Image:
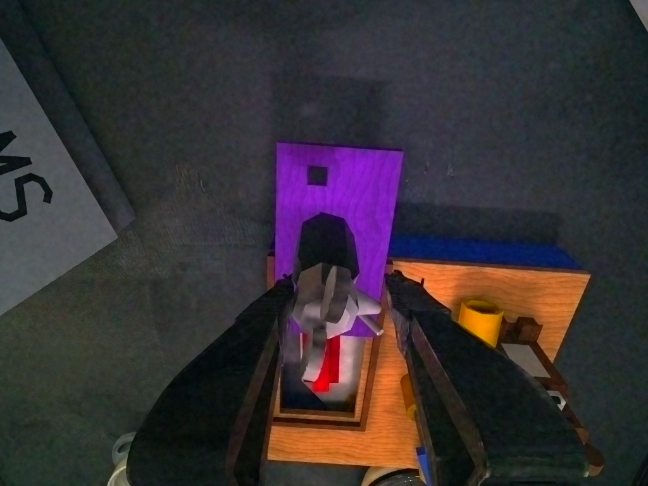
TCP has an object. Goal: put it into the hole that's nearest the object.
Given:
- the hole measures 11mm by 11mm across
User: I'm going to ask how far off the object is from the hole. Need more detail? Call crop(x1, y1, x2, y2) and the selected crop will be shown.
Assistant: crop(260, 150, 400, 290)
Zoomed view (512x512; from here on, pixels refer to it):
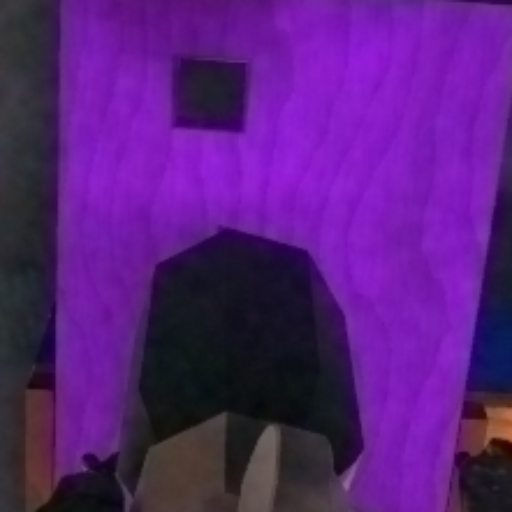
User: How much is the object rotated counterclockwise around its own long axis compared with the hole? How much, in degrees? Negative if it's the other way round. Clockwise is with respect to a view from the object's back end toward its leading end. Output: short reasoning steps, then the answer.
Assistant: Across its leading end, its midline runs from (213,245) to (266,260)
Matched to the hole, that would run from (212,251) to (267,254)
So it's rolled about 12° clockwise
Answer: -12
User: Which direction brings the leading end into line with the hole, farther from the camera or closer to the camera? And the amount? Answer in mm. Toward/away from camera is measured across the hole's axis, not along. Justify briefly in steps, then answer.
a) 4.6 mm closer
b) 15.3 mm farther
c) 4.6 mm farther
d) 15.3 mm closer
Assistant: Leading end at (239,253), hole at (210,95)
Gap along the axis ≈ 28.2 mm
Pushed straight in, it lands at (242,187)
Its miss has a component of 89.3 px farther from the camera
Scale that way ≈ 5.84 px/mm
Offset = 89.3 / 5.84 = 15.3 mm
Answer: d
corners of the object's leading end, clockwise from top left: (221,221), (274,236), (258,284), (206,270)
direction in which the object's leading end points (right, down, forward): [0.01, -0.45, 0.89]
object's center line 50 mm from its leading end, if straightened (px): (233,418)
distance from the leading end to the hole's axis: 16.5 mm
